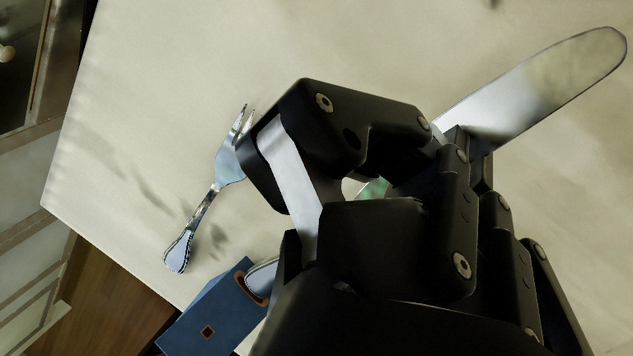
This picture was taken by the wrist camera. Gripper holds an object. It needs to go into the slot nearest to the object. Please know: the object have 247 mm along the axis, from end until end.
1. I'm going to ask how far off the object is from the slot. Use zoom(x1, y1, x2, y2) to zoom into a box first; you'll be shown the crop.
zoom(210, 240, 310, 340)
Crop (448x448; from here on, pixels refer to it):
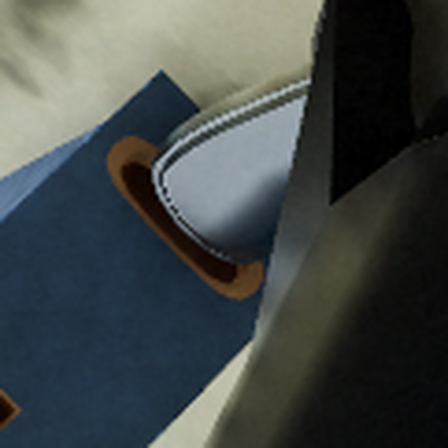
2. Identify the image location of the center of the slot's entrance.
x=185, y=217
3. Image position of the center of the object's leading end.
x=186, y=220
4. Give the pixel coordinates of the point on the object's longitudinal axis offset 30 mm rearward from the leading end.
x=280, y=155
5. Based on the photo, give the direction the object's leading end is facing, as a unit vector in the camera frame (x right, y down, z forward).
[-0.54, 0.48, 0.69]
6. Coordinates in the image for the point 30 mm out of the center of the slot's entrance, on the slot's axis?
x=210, y=193
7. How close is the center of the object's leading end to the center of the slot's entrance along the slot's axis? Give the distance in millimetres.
Hard to tell when looking along the axis: about 0 to 10 mm. A look from the side would help.
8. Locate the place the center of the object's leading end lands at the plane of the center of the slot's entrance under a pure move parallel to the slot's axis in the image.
x=184, y=221
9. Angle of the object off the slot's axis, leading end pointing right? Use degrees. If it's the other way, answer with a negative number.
-19
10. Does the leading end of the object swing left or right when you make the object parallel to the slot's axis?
Right
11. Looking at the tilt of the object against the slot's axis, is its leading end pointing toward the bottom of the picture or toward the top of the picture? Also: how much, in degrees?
Down, 12°
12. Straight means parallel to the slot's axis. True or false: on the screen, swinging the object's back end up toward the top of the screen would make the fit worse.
True
